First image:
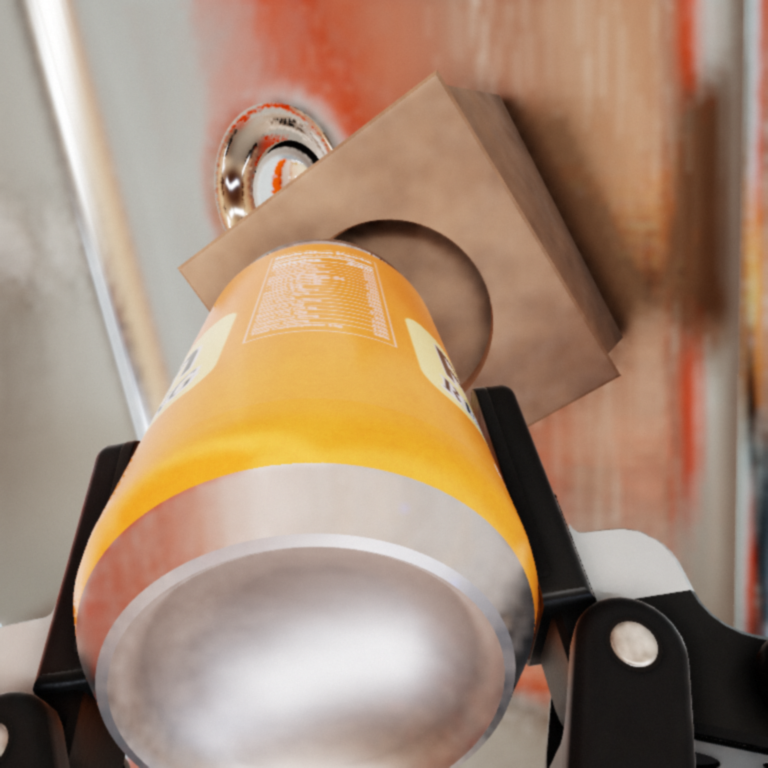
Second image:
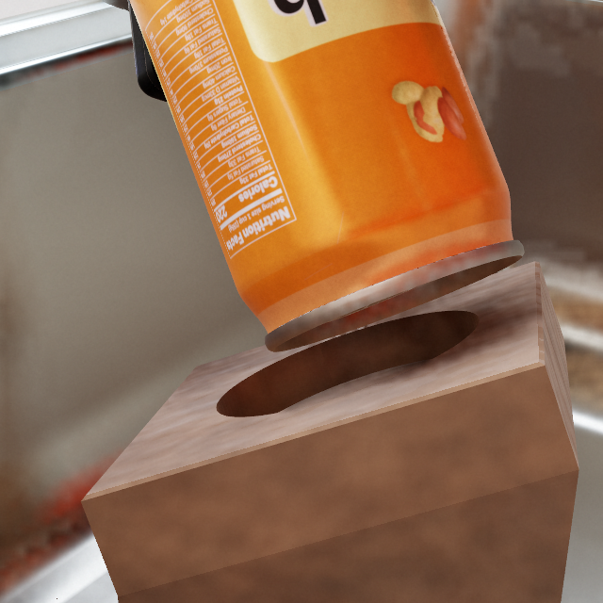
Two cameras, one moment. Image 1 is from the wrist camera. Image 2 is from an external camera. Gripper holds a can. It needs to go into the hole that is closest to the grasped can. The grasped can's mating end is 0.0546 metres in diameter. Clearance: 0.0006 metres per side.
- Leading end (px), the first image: (323, 339)
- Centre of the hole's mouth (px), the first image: (388, 326)
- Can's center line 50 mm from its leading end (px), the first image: (320, 440)
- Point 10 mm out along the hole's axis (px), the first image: (384, 333)
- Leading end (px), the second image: (396, 304)
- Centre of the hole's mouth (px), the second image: (346, 361)
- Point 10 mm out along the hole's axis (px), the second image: (330, 315)
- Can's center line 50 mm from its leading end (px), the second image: (306, 68)
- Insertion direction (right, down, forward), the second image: [0.33, 0.93, 0.16]
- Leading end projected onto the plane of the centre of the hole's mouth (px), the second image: (412, 349)
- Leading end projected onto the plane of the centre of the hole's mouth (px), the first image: (330, 332)
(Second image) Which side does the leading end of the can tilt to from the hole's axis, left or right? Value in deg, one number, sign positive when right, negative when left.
1.7
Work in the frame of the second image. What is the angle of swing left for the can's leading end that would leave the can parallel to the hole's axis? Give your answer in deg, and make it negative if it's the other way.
1.7
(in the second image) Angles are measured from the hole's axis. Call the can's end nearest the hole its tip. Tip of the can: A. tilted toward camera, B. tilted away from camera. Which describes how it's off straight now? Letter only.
A
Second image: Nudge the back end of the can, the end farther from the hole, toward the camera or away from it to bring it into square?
Toward the camera
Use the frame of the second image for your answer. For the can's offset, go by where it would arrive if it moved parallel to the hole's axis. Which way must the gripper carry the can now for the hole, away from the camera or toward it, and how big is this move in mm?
Away from the camera, 9.8 mm.
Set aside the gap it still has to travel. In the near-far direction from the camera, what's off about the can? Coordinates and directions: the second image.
It's too near the camera.
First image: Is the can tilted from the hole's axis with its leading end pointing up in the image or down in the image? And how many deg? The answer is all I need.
Up, 9.1°
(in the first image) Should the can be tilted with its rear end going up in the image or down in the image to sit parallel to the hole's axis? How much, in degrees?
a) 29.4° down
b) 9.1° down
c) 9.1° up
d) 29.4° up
c
